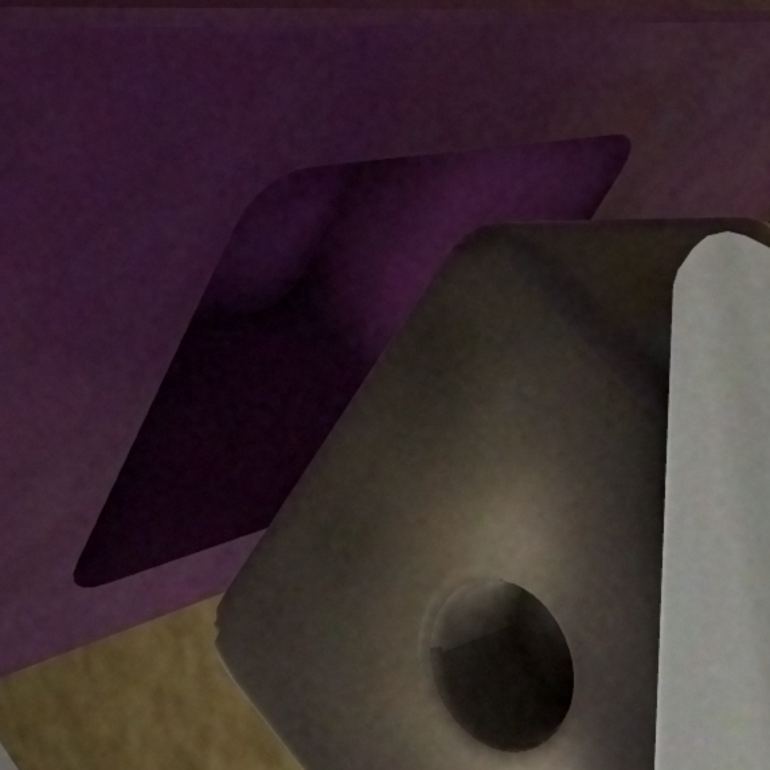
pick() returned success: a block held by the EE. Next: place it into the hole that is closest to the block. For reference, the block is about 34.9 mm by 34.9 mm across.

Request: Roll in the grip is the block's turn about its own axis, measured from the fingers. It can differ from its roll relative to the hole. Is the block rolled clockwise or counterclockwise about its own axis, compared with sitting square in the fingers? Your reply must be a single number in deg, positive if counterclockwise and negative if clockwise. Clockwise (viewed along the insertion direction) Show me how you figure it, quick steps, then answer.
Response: Across its leading end, its midline runs from (364, 573) to (628, 203)
Square in the fingers, that would run from (388, 565) to (605, 205)
So it's rolled about 8° clockwise
Answer: -8
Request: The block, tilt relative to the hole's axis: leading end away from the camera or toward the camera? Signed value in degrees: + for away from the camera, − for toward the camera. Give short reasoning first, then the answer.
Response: Leading end at (486, 402)
10 mm back along its center line: (585, 510)
If it were straight, that would be at (585, 510)
The difference has a component of 0.6 px toward the camera
At about 4.24 px/mm, that's 0.6 / 4.24 = 0.1 mm
Its back end leans asin(0.1 / 10) = 1° that way, so its leading end points away from the camera
Answer: 1
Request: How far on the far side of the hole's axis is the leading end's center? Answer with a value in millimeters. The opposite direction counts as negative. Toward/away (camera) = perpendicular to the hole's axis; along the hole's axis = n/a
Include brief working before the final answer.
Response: Leading end at (486, 402), hole at (365, 355)
Gap along the axis ≈ 10.1 mm
Pushed straight in, it lands at (392, 298)
Its miss has a component of 25.6 px toward the camera
Scale that way ≈ 6.4 px/mm
Offset = 25.6 / 6.4 = 4.0 mm
Answer: -4.0
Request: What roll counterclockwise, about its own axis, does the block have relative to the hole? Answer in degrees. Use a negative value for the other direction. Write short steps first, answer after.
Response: Across its leading end, its midline runs from (364, 573) to (628, 203)
Matched to the hole, that would run from (383, 567) to (610, 204)
So it's rolled about 7° clockwise
Answer: -7
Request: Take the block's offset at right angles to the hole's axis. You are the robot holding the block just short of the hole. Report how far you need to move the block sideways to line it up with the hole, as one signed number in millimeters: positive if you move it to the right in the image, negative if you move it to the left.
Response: -4.0 mm
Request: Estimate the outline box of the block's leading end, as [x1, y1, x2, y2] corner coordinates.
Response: [181, 202, 753, 630]
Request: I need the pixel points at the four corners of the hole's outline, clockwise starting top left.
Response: (260, 172), (646, 131), (432, 470), (59, 600)
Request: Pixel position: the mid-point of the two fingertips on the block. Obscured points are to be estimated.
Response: (655, 545)
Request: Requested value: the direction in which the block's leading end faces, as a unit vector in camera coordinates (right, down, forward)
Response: [-0.66, -0.69, 0.30]
